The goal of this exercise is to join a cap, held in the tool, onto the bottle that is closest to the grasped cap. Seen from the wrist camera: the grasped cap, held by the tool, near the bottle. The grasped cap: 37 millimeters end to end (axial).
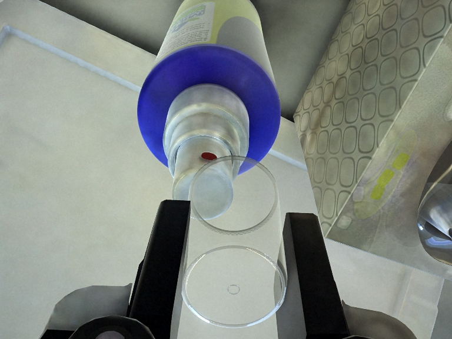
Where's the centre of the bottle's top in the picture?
(202, 195)
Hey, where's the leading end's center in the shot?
(233, 195)
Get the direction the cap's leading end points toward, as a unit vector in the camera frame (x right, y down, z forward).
[0.01, -0.44, 0.90]
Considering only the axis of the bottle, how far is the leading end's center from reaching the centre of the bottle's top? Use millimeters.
0.9 mm
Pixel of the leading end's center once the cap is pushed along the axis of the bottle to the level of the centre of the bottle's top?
(233, 194)
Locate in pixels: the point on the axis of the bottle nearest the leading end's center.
(202, 197)
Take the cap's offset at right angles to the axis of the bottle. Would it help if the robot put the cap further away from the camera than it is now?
Yes
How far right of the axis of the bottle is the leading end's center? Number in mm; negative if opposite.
8.0
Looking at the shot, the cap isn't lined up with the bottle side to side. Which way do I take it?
Left
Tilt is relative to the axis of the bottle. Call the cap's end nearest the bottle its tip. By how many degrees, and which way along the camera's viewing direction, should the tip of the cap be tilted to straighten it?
2° toward the camera
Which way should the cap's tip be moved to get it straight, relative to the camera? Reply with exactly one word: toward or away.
toward
